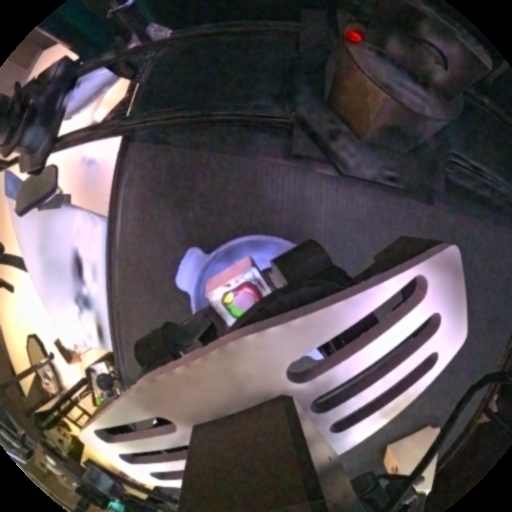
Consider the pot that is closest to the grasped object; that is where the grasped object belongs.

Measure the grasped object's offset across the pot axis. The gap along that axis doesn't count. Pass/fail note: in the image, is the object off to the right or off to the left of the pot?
Off to the left
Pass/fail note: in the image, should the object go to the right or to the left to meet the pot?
To the right
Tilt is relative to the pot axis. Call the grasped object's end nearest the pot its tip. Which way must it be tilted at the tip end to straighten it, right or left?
right
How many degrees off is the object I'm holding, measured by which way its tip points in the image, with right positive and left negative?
-18°
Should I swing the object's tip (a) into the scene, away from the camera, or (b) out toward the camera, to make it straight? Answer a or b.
a
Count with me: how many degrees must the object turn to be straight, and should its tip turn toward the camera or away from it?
9 degrees, away from the camera.
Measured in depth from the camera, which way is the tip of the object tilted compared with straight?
Toward the camera
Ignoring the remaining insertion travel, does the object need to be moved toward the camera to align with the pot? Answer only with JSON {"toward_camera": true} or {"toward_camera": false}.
{"toward_camera": false}
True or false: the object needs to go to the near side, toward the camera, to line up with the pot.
False
